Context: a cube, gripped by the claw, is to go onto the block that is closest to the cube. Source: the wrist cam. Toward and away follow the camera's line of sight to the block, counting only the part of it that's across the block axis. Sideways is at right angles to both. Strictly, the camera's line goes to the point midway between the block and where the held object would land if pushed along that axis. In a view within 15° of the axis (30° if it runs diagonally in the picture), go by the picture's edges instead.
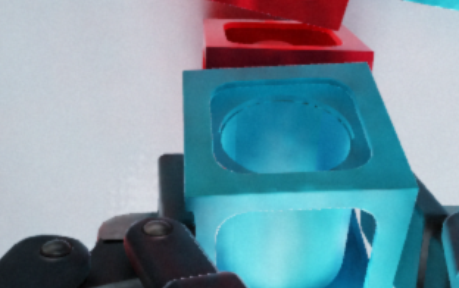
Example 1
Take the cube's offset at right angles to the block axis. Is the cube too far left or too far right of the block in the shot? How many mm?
Left, 4.6 mm
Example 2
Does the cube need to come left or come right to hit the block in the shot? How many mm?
Right, 4.6 mm
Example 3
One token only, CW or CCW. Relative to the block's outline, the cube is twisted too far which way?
CCW
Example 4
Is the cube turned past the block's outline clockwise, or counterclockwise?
counterclockwise
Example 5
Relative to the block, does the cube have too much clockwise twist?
No.
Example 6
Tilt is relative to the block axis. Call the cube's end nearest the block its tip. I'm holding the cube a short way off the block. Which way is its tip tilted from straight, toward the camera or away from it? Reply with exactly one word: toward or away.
toward
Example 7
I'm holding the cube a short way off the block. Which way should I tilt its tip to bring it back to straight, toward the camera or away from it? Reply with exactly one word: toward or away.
away
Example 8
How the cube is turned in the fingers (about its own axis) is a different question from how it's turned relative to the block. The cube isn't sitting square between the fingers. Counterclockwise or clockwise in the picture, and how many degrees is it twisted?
Counterclockwise, 2°
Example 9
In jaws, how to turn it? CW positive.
+2°
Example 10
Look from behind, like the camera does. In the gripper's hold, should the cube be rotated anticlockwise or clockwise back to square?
It should be rotated clockwise by 2 degrees.
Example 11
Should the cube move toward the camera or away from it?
away
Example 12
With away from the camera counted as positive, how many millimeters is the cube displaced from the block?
-3.0 mm
